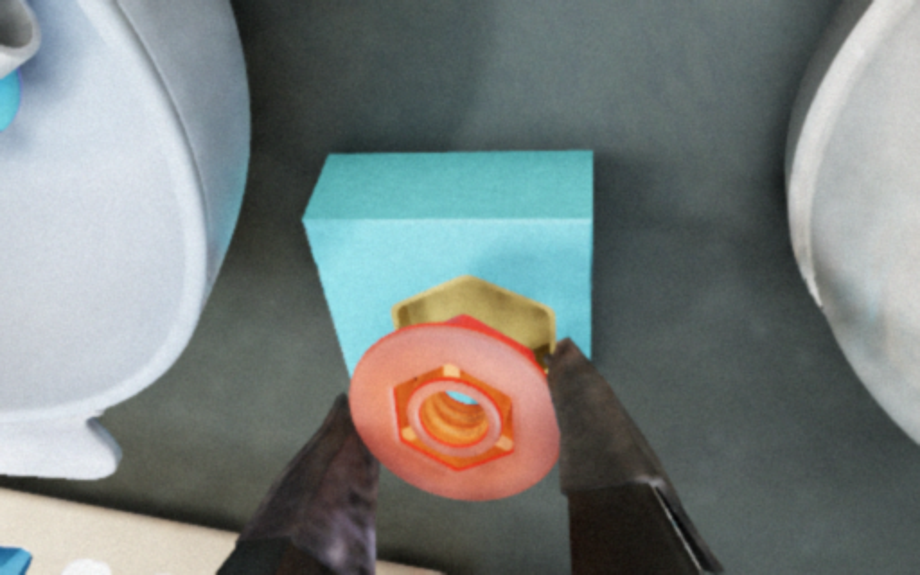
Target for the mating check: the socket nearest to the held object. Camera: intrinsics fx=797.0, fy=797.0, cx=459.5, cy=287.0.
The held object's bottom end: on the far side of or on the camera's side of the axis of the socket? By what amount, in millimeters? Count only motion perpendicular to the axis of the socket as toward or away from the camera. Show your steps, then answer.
Leading end at (469, 377), socket at (475, 339)
Gap along the axis ≈ 17.5 mm
Pushed straight in, it lands at (478, 307)
Its miss has a component of 32.2 px towards the camera
Scale that way ≈ 3.42 px/mm
Offset = 32.2 / 3.42 = 9.4 mm
Answer: camera's side, 9.4 mm
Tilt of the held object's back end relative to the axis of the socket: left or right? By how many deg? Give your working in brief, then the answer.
Leading end at (469, 377)
10 mm back along its center line: (456, 412)
If it were straight, that would be at (462, 423)
The difference has a component of 7.5 px left
At about 5.92 px/mm, that's 7.5 / 5.92 = 1.3 mm
Its back end leans asin(1.3 / 10) = 7° that way, so its leading end points right
Answer: left, 7°
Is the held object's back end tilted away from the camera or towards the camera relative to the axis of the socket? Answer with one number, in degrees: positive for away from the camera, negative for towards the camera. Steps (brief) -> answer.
Leading end at (469, 377)
10 mm back along its center line: (456, 412)
If it were straight, that would be at (462, 423)
The difference has a component of 8.0 px towards the camera
At about 3.51 px/mm, that's 8.0 / 3.51 = 2.3 mm
Its back end leans asin(2.3 / 10) = 13° that way, so its leading end points away from the camera
Answer: -13
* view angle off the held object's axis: 39°
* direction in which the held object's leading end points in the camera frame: [0.22, -0.50, 0.84]
